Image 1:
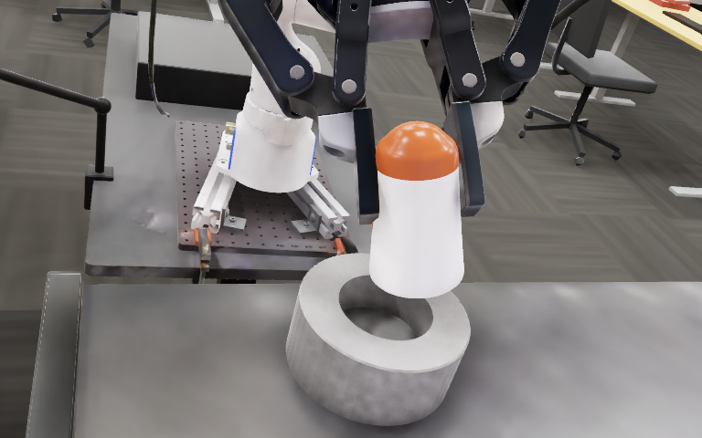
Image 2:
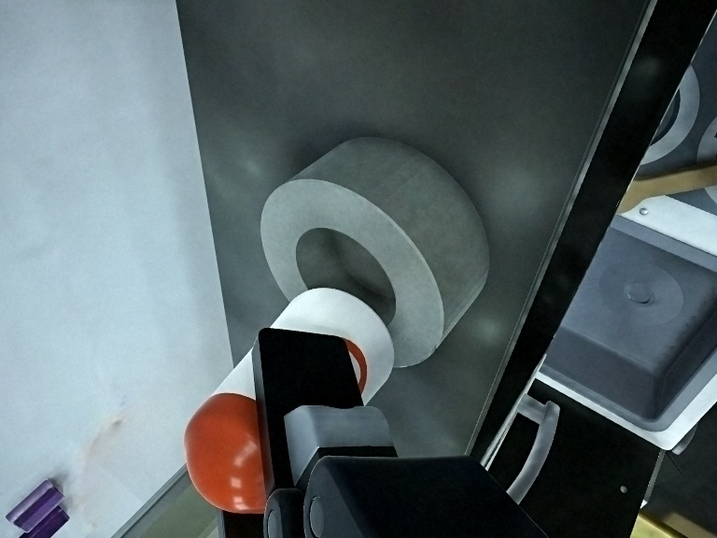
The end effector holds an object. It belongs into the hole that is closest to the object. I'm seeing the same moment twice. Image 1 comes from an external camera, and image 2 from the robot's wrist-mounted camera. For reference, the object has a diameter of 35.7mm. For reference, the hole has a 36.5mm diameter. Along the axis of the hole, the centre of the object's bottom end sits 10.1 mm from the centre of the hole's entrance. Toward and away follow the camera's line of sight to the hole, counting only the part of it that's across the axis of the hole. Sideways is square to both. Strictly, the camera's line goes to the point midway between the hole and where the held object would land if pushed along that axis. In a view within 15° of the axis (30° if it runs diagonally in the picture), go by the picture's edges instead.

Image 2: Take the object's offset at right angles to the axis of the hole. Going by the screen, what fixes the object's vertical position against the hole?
Bring it higher

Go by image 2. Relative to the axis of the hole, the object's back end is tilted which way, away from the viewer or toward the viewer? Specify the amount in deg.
toward, 16.4°

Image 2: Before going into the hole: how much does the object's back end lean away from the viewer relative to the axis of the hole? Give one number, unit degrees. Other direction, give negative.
-16.4

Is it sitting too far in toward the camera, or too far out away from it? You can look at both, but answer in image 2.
Too far out away from it

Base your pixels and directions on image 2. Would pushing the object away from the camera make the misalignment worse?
Yes
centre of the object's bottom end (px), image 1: [416, 273]
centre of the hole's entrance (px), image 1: [386, 305]
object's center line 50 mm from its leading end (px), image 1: [416, 152]
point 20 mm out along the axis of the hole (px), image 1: [400, 264]
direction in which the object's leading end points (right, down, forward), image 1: [0.04, 0.88, 0.47]
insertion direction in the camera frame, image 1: [-0.23, 0.82, 0.52]
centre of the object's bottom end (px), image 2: [339, 339]
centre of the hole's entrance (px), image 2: [343, 281]
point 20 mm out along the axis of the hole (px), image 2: [299, 322]
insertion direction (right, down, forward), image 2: [0.58, -0.55, 0.60]
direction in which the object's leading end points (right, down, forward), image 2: [0.42, -0.43, 0.80]
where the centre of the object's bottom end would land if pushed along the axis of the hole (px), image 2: [359, 318]
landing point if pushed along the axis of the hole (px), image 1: [409, 293]

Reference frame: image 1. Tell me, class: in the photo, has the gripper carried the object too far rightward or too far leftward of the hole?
It has carried it too far rightward.
